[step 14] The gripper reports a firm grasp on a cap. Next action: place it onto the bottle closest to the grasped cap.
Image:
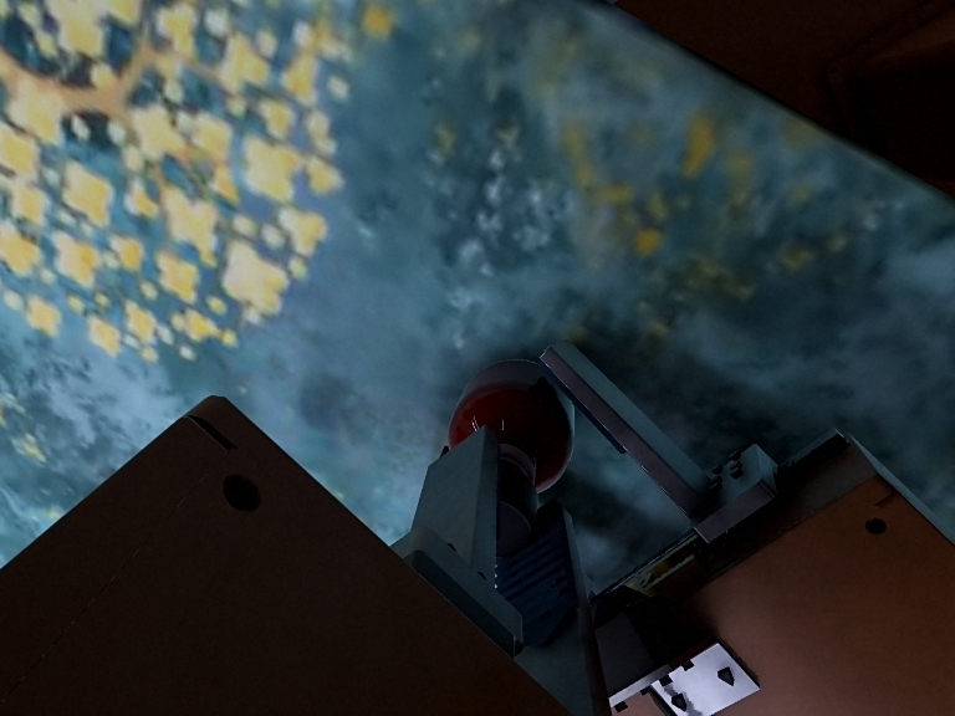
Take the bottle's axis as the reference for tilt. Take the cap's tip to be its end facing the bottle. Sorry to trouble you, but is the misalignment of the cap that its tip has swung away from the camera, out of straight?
No
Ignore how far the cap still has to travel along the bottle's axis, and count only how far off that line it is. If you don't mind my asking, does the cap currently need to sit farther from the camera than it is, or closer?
closer
